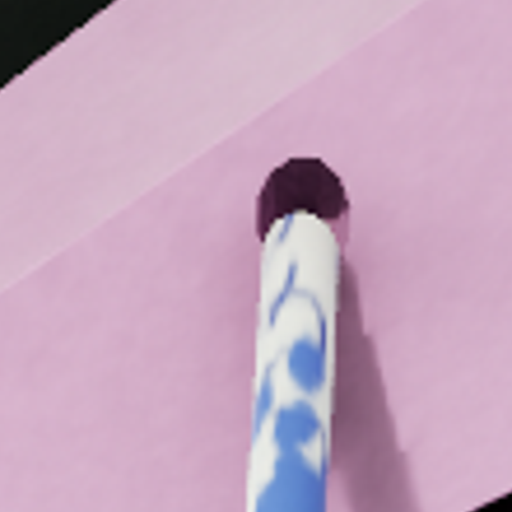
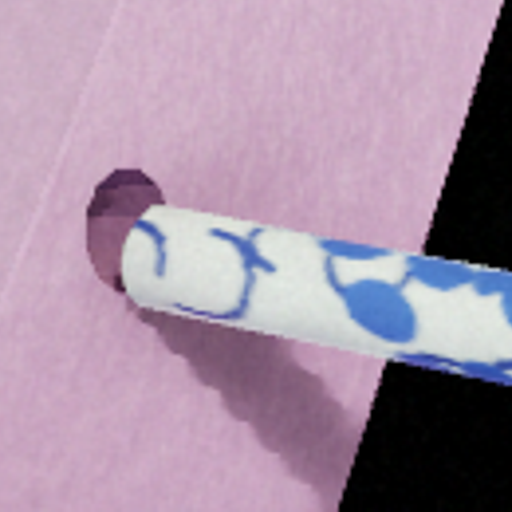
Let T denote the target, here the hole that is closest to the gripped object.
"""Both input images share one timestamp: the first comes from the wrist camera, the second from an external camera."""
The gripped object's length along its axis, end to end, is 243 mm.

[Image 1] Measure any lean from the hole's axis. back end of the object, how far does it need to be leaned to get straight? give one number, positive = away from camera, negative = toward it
-13°
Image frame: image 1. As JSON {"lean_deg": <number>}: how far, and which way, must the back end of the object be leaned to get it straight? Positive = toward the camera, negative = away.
{"lean_deg": 13}
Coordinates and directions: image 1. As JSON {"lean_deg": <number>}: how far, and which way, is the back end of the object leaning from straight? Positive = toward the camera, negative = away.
{"lean_deg": -13}
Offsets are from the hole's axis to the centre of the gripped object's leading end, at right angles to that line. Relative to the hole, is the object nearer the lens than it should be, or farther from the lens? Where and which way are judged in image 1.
Farther
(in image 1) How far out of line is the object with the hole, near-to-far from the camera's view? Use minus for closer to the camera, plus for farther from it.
+1.9 mm
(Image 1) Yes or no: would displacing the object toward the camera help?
Yes
